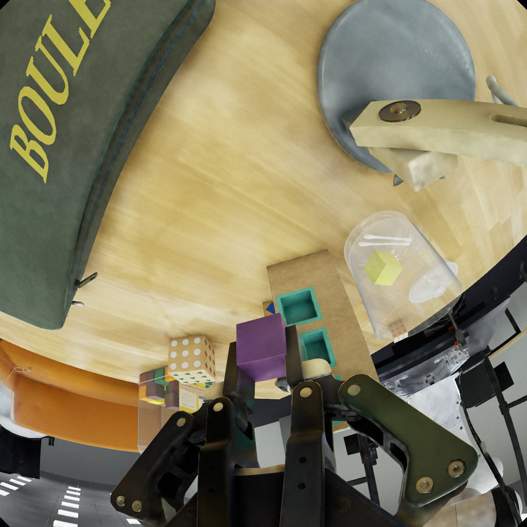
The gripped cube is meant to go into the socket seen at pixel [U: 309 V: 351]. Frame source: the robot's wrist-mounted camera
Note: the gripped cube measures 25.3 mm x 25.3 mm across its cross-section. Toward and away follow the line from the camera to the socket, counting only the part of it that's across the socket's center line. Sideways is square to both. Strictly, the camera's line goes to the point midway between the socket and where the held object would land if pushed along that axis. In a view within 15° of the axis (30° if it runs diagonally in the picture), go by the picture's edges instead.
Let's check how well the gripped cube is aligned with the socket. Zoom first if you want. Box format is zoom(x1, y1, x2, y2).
zoom(190, 310, 350, 470)
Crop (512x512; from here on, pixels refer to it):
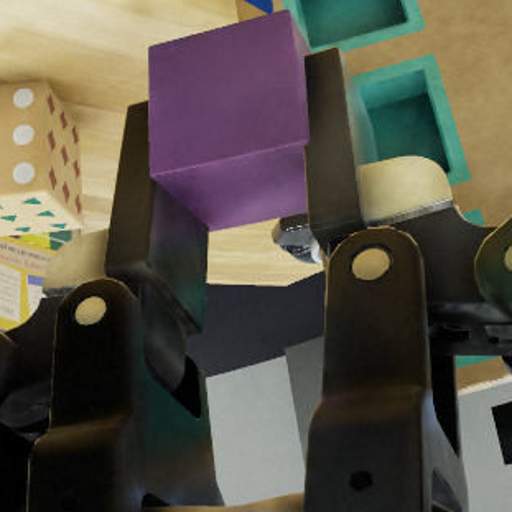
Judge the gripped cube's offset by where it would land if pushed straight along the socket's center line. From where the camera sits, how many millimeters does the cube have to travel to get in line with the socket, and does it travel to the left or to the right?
23 mm, to the right
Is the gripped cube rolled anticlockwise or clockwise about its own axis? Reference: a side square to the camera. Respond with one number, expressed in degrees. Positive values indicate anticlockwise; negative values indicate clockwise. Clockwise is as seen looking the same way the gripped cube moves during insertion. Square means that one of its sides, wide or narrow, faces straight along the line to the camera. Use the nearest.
-26
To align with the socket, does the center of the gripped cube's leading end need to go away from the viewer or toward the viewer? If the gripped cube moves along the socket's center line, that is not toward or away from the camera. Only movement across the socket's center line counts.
away
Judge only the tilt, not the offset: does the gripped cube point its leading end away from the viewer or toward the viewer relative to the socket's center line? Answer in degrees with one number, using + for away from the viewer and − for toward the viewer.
-7
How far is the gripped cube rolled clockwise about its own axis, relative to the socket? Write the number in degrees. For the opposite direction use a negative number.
2
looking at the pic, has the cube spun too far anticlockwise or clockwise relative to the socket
clockwise
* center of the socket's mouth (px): [382, 133]
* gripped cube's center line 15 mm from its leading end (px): [243, 120]
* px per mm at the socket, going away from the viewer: 3.8
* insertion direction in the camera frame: [0.27, 0.64, 0.72]
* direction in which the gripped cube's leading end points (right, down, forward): [0.34, 0.70, 0.63]
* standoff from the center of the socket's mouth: 4.8 cm
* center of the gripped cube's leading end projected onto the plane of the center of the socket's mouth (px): [317, 221]
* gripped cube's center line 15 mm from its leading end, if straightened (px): [249, 128]
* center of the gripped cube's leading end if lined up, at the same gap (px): [354, 46]
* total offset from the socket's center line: 2.6 cm
